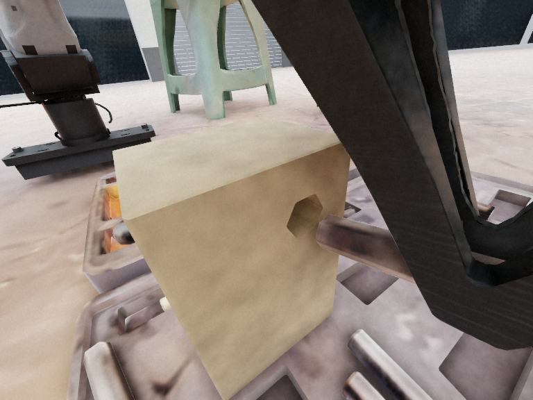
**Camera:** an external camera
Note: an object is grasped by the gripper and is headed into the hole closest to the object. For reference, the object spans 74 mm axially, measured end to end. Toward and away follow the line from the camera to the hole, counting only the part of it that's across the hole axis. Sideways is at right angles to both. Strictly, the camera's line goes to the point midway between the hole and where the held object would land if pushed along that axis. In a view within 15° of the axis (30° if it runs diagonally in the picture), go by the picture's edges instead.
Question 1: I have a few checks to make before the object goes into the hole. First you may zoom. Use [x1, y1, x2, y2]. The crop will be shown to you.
[270, 150, 440, 320]
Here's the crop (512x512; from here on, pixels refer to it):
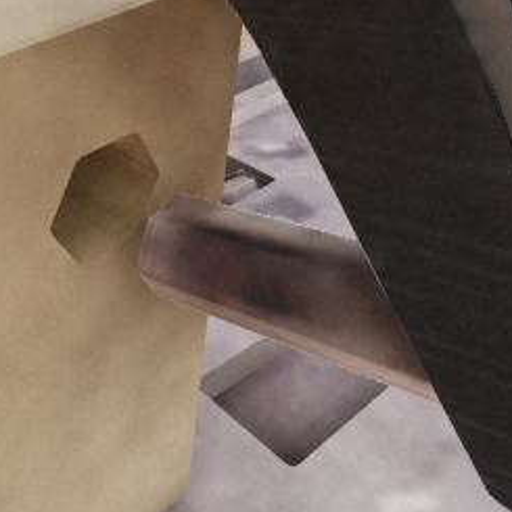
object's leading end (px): [160, 241]
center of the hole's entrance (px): [107, 200]
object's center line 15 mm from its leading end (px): [305, 288]
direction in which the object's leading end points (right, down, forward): [-0.71, -0.20, 0.67]
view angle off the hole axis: 53.8°
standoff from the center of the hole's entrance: 3.5 mm
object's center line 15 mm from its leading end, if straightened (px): [283, 323]
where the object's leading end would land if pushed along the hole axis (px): [137, 225]
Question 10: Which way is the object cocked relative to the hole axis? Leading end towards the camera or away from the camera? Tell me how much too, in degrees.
3.8° towards
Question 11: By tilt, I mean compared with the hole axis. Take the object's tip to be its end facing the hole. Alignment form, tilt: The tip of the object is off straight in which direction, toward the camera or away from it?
The tip is off straight by 3.8° toward the camera.
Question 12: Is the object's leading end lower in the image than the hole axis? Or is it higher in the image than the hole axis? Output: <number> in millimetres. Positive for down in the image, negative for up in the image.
0.5
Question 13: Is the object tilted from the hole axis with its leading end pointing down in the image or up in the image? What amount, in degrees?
14.8° down
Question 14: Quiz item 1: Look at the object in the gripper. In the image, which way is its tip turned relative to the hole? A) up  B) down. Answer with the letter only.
B
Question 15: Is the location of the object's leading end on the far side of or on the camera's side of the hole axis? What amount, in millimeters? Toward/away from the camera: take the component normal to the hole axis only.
7.3 mm to the far side
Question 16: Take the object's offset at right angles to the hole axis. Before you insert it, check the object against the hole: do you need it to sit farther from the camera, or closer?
Closer
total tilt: 15.3°
